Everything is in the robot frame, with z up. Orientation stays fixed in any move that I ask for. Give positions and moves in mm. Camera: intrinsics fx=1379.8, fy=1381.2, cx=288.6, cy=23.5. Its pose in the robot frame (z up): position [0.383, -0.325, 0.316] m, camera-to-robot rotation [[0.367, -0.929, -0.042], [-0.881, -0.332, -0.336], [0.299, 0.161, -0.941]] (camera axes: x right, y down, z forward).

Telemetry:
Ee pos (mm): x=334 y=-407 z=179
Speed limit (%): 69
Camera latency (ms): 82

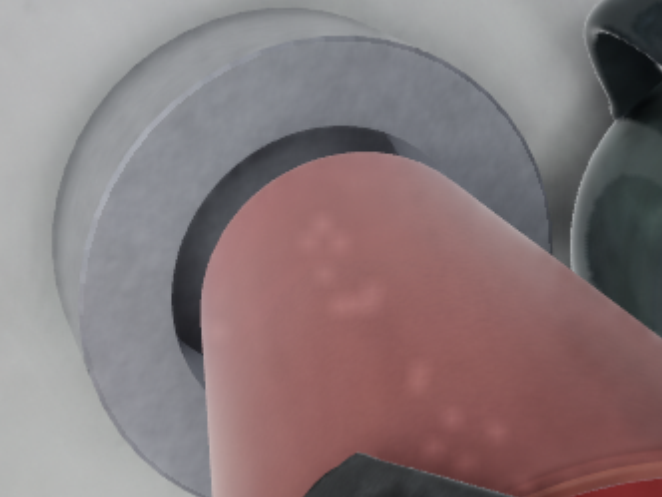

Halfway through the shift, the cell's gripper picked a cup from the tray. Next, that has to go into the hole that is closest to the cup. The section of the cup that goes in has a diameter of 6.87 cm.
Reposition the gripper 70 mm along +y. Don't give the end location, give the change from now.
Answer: x=0 y=70 z=0

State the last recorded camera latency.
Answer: 82 ms
